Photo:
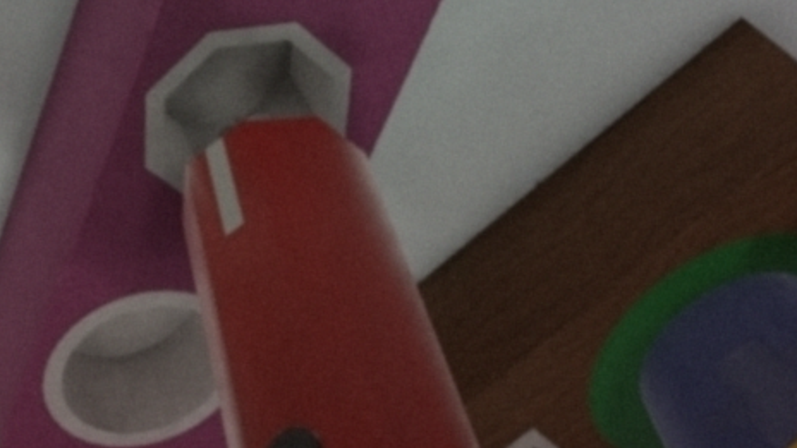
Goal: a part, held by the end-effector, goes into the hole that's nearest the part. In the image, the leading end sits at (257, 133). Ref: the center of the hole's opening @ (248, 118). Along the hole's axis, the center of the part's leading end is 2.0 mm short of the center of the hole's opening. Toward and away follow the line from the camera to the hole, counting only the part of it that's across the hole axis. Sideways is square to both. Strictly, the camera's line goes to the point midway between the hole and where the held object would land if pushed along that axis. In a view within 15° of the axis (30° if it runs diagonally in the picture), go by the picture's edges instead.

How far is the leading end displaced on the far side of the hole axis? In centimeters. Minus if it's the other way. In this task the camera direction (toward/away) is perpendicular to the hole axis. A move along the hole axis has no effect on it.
0.30

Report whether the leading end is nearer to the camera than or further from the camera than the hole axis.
further

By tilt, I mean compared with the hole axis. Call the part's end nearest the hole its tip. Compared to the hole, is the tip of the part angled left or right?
Right.

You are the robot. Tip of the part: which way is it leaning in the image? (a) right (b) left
a

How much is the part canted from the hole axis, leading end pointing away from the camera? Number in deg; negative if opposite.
-2

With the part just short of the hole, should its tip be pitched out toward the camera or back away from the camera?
Back away from the camera
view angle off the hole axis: 39°
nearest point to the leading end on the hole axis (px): (251, 123)
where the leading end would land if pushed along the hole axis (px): (254, 128)
